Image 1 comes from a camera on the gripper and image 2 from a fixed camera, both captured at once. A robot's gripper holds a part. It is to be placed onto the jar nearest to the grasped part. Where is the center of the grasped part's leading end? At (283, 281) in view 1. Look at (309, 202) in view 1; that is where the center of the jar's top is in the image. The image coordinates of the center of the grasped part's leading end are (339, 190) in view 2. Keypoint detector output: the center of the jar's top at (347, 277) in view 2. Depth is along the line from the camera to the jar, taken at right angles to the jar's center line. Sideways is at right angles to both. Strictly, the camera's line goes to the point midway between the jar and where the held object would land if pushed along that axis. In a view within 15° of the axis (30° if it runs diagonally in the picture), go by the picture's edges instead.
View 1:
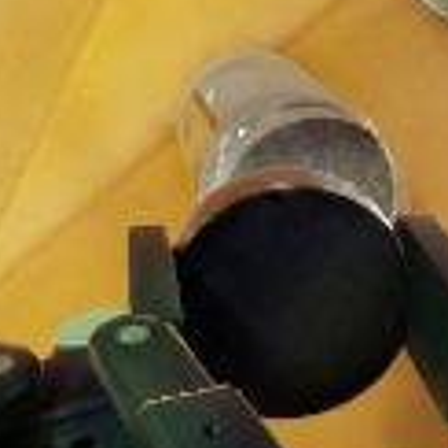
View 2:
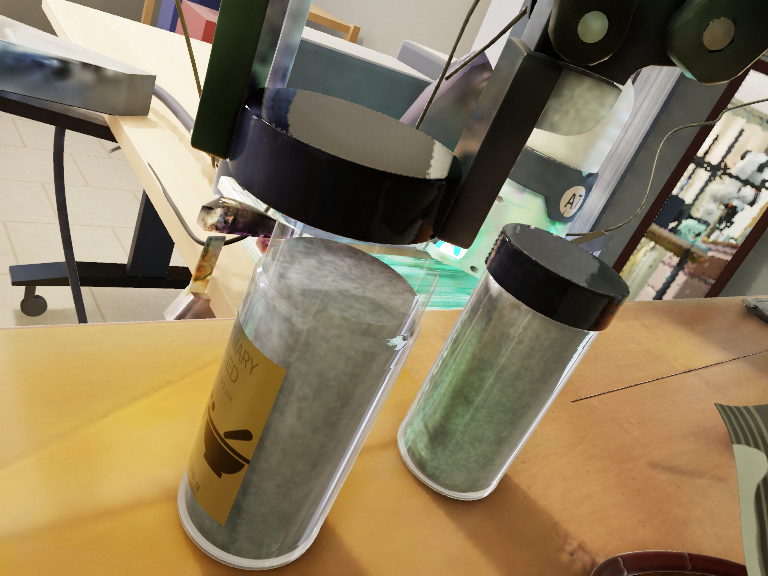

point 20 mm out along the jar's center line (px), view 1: (331, 234)
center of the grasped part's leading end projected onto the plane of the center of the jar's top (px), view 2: (304, 278)
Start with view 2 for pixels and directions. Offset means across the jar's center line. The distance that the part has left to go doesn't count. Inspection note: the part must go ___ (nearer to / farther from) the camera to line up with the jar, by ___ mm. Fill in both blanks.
Farther from, 8.9 mm
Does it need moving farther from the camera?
Yes.
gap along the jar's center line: 21.8 mm
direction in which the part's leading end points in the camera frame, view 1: [0.01, -0.35, 0.94]
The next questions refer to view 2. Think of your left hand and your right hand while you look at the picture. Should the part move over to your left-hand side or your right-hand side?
It should move over to the right-hand side.
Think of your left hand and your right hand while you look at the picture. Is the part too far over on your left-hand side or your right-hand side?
It's too far over on the left-hand side.
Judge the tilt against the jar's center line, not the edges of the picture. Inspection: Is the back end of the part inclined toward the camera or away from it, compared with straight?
The back end is inclined 1.6° toward the camera.
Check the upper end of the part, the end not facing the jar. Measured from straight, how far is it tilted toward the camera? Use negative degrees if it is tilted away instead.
1.6°
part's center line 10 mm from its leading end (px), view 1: (290, 304)
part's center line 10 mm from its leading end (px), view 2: (353, 143)
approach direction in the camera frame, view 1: [-0.05, -0.32, 0.94]
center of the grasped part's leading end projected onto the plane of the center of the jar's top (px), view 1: (264, 243)
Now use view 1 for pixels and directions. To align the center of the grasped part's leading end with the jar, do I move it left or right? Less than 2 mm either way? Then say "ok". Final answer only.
right
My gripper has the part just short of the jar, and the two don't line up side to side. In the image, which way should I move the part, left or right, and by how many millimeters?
Right, 12.3 mm
